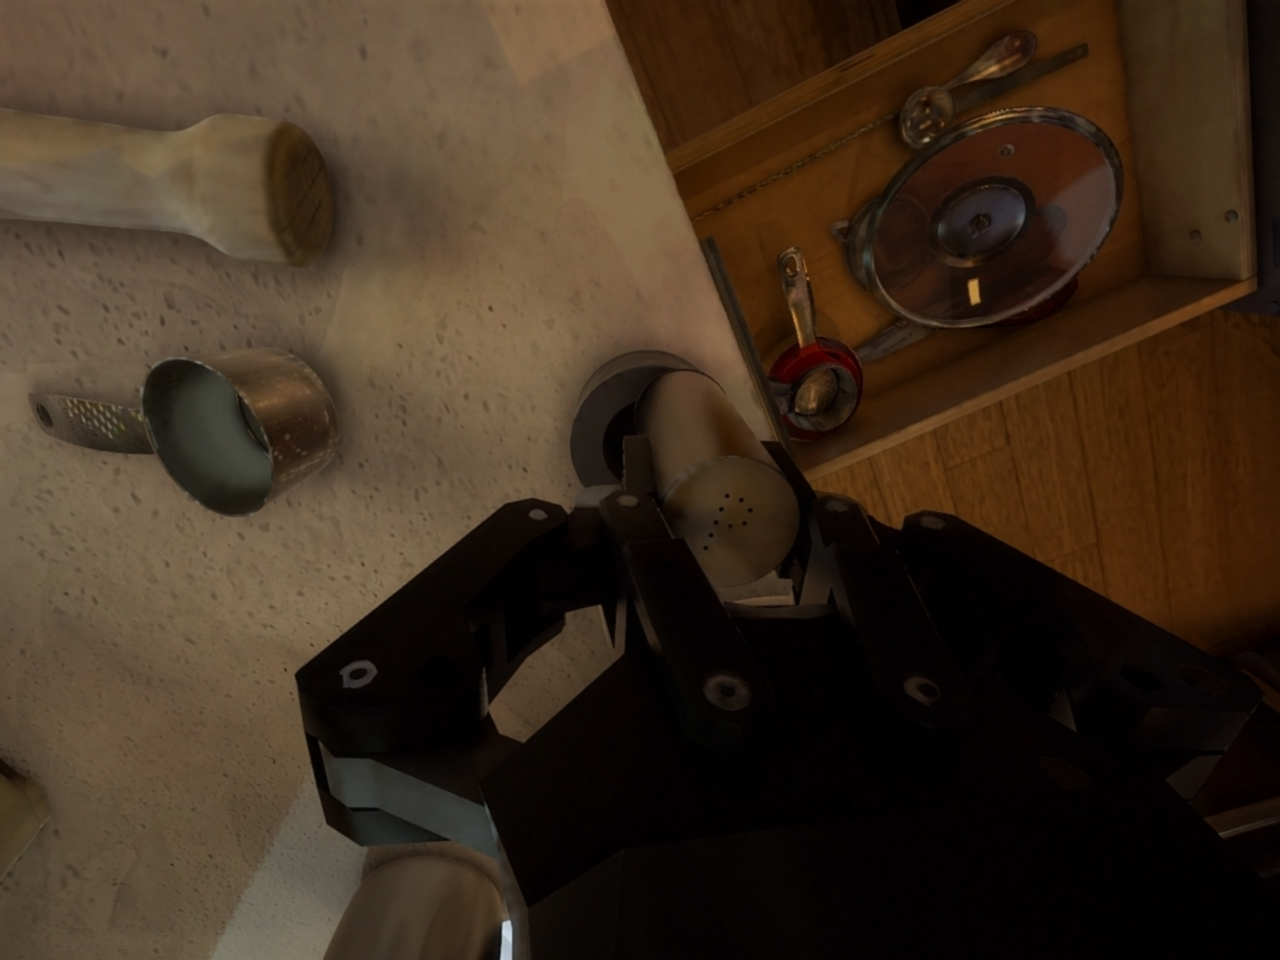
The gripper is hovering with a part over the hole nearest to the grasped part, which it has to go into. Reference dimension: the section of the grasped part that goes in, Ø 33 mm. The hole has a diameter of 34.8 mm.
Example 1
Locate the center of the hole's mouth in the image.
x=651, y=446
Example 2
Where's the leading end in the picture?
x=682, y=416
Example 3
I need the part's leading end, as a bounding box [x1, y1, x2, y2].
[633, 368, 730, 461]
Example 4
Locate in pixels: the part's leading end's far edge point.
x=693, y=460
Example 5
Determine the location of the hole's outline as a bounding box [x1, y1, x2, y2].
[602, 398, 701, 492]
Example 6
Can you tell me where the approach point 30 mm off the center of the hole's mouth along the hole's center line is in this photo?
x=658, y=480
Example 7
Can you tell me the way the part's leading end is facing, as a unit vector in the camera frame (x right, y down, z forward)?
[-0.06, -0.39, 0.92]
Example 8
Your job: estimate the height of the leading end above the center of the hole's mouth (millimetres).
2.4 mm
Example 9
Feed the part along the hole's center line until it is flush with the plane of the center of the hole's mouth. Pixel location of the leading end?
x=681, y=414
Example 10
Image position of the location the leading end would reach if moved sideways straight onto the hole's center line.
x=652, y=449
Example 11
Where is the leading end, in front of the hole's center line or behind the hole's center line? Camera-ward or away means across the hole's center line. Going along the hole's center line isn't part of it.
in front
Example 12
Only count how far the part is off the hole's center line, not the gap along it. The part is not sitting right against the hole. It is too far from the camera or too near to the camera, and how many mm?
Too near to the camera, by 8.4 mm.
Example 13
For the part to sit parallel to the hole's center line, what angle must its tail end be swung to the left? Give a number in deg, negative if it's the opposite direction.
1
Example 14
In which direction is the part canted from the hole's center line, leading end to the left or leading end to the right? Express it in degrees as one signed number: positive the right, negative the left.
-1
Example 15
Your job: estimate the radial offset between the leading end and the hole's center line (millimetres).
15.3 mm
